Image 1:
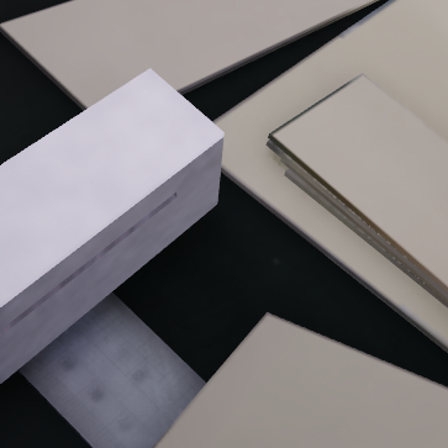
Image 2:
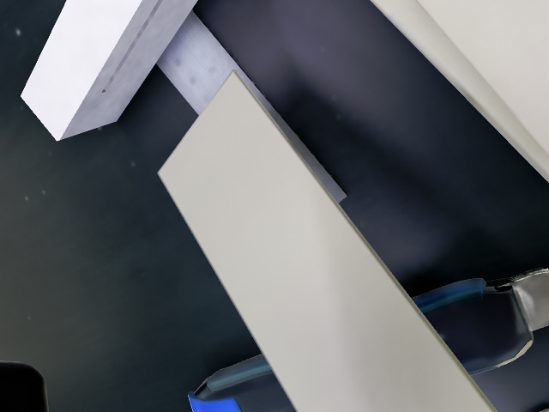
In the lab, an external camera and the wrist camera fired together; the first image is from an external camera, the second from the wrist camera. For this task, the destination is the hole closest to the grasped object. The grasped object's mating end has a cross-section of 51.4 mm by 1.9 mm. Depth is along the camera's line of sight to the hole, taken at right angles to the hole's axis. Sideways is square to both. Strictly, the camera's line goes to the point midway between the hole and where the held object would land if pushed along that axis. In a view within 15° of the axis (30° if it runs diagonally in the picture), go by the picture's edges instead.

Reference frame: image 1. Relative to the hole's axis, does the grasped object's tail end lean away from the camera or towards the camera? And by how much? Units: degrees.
20 degrees towards
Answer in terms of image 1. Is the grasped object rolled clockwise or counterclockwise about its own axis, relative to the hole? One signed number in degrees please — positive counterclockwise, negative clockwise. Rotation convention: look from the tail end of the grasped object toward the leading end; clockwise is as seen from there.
-11
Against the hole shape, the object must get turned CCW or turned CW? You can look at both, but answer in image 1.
CCW
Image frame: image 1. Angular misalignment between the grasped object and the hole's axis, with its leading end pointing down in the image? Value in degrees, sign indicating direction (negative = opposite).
15
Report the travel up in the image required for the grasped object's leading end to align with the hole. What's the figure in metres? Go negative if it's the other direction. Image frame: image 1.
0.0031
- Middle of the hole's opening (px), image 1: (81,269)
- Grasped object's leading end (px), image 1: (193,401)
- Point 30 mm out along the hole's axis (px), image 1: (182,367)
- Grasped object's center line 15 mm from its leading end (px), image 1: (255,431)
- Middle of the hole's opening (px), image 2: (132,45)
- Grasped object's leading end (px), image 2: (194,124)
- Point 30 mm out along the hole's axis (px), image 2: (184,107)
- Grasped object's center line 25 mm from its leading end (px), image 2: (226,171)
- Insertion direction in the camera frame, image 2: [-0.64, -0.77, 0.05]
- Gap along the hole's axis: 0.0363 m
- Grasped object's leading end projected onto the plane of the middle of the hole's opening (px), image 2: (133,50)
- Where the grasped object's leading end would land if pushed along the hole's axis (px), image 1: (71,282)
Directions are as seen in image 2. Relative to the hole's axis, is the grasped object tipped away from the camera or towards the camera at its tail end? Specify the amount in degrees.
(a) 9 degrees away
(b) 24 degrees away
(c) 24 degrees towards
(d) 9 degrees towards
c
